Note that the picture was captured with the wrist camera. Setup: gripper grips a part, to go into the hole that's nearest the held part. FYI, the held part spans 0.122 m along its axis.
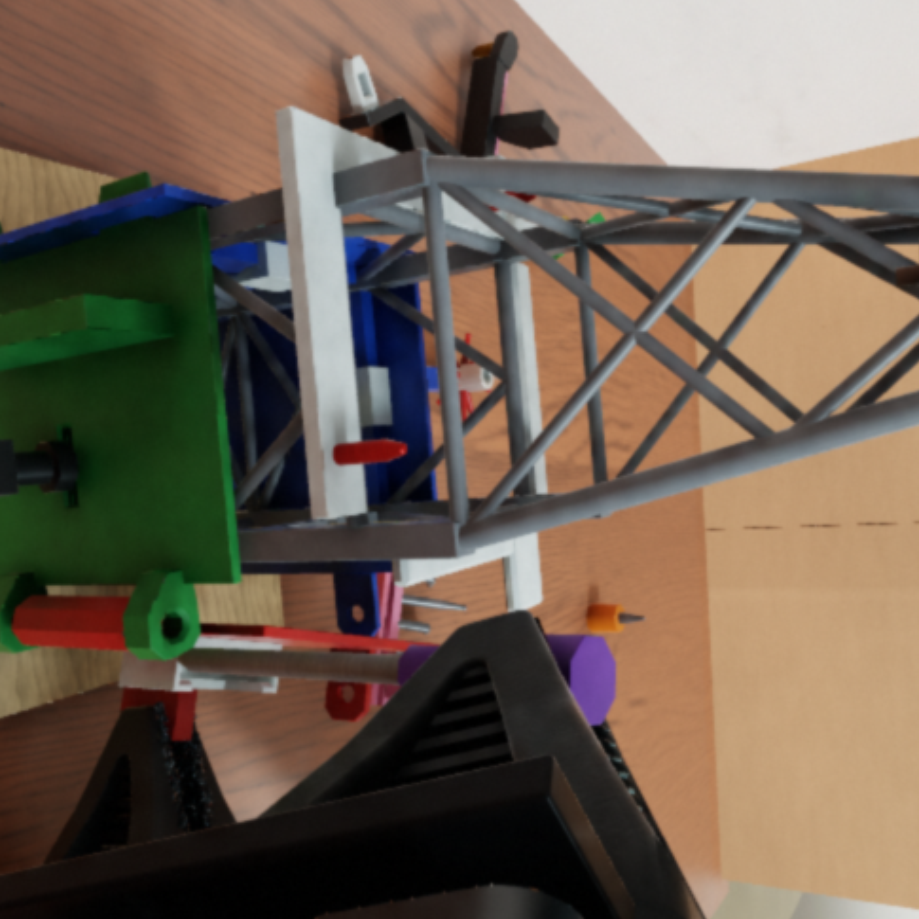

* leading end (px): (180, 658)
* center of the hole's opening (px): (175, 625)
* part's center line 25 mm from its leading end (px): (242, 661)
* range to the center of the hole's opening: 24.9 cm
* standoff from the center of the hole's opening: 4 mm
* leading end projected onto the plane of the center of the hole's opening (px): (169, 658)
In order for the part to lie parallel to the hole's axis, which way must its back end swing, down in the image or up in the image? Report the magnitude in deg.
0°
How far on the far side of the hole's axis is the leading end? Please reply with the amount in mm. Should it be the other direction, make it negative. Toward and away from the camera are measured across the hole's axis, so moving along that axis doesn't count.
-1
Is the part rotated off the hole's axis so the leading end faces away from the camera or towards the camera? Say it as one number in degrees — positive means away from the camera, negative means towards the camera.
8
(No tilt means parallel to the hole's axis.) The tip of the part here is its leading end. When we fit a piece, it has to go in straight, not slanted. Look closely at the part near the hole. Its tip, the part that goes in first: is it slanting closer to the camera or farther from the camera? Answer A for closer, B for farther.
B
